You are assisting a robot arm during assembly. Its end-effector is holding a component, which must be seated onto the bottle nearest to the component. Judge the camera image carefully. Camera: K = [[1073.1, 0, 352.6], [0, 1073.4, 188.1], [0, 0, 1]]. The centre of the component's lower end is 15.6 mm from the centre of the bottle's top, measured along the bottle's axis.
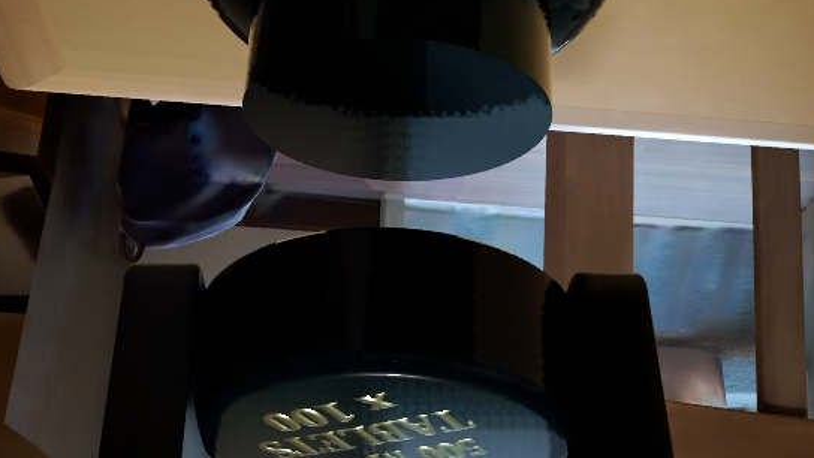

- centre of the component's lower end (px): (387, 321)
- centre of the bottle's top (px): (396, 119)
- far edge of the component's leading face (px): (384, 394)
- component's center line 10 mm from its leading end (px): (384, 409)
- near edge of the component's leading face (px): (390, 223)
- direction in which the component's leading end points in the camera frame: [0.05, -0.83, 0.55]
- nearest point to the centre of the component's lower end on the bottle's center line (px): (390, 269)
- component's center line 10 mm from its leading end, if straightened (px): (383, 414)
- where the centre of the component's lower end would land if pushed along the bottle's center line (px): (392, 188)

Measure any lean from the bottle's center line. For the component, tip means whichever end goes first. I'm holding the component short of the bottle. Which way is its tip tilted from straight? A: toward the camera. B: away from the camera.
B

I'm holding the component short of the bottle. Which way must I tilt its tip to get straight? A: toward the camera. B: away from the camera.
A

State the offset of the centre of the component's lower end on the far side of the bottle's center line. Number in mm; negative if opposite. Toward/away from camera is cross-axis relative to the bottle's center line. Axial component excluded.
17.2

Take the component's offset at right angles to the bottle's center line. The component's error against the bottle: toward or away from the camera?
Away
